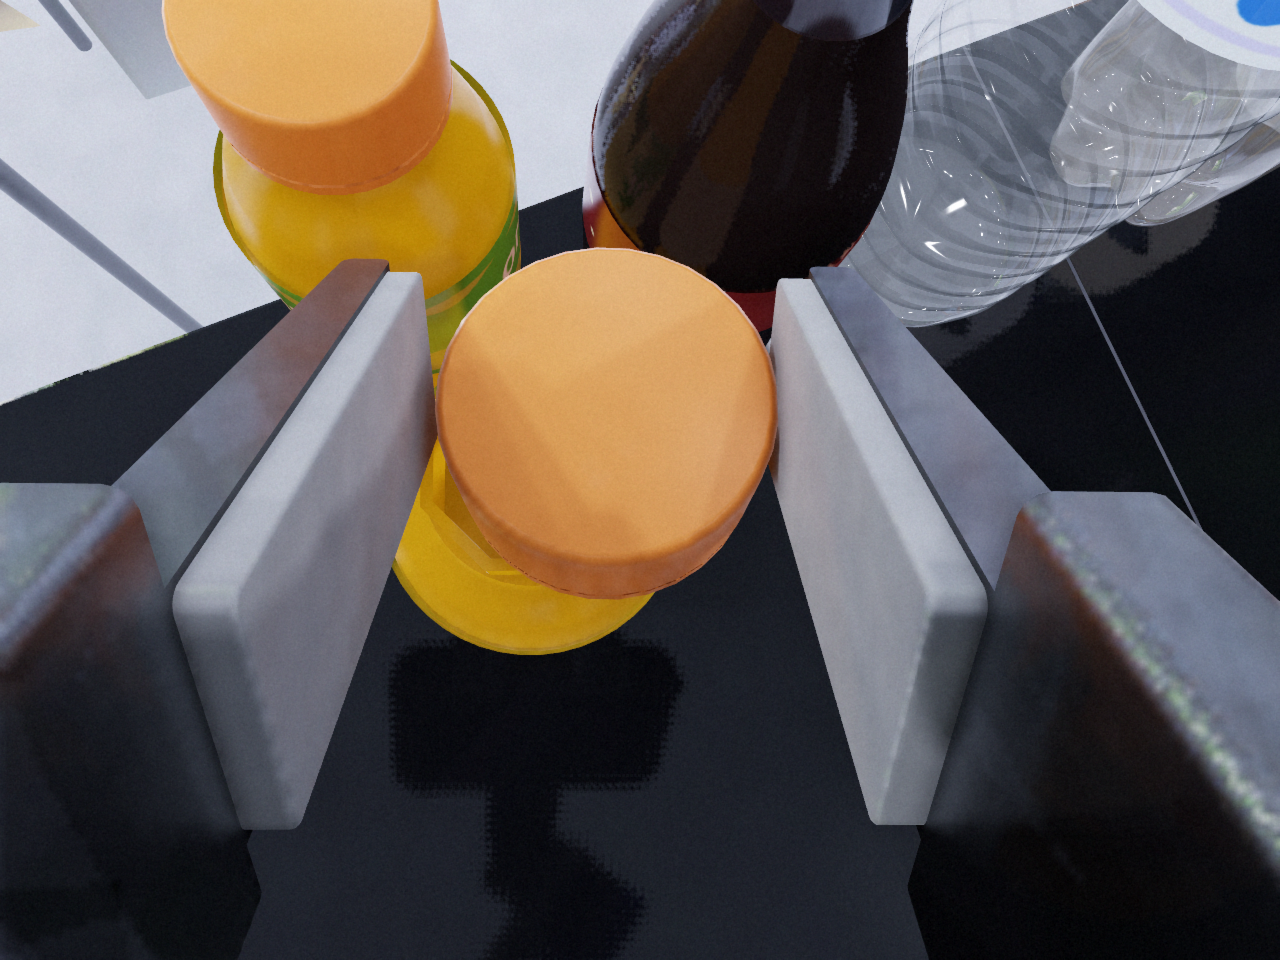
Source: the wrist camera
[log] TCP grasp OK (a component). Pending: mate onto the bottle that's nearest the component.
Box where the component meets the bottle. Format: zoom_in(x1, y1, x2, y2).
zoom_in(300, 100, 890, 690)
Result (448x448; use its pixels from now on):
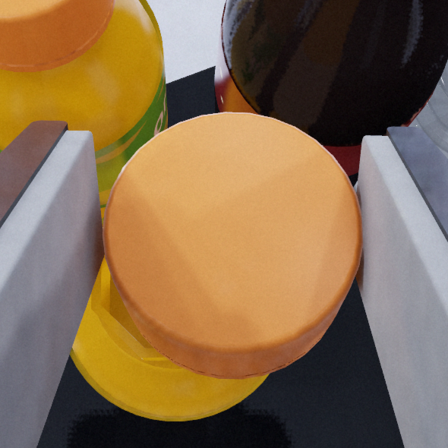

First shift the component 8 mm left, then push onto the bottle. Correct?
Not yet. Tilt the component's back end 4° right and 9° toward the bottom of the picture, pivoting on its lower end. Then make that move, and slide it straight on.
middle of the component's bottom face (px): [233, 269]
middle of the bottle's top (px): [175, 274]
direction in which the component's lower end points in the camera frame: [-0.04, 0.29, 0.96]

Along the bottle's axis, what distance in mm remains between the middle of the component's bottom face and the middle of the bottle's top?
Unclear when looking along the axis: probably 4 to 15 mm. A look from the side would help.
